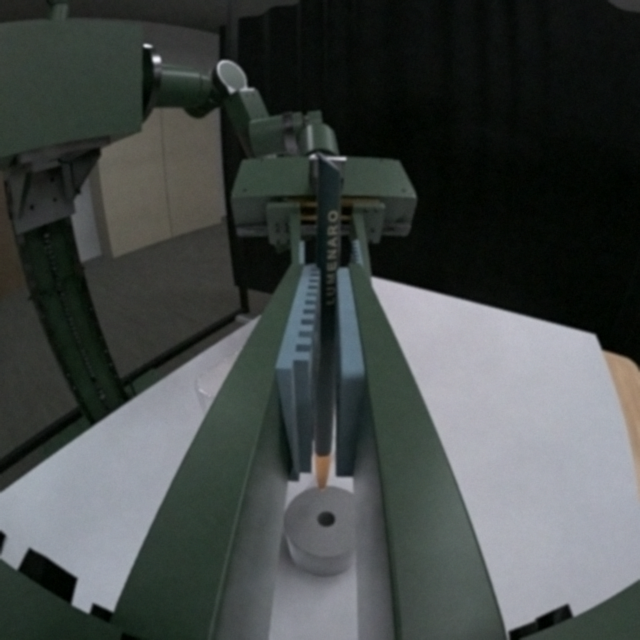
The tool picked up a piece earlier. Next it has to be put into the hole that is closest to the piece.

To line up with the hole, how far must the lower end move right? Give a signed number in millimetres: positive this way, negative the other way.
2.7

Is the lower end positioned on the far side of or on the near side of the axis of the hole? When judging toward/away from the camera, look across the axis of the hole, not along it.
far side

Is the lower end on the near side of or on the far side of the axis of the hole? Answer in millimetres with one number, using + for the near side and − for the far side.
-7.8

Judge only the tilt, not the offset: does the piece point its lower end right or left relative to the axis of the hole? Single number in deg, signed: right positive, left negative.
-1

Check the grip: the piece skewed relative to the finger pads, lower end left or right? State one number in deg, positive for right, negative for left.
-1

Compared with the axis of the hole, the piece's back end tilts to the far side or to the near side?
near side

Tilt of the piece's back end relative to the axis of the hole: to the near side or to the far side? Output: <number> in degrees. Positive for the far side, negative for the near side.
-6
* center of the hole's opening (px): [326, 519]
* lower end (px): [321, 491]
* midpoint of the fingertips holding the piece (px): [326, 307]
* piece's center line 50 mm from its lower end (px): [323, 439]
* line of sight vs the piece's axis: 25°
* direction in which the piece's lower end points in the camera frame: [-0.01, 0.82, 0.57]
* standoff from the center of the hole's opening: 19.2 mm
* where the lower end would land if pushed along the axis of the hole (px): [321, 507]
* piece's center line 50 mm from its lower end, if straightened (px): [322, 430]
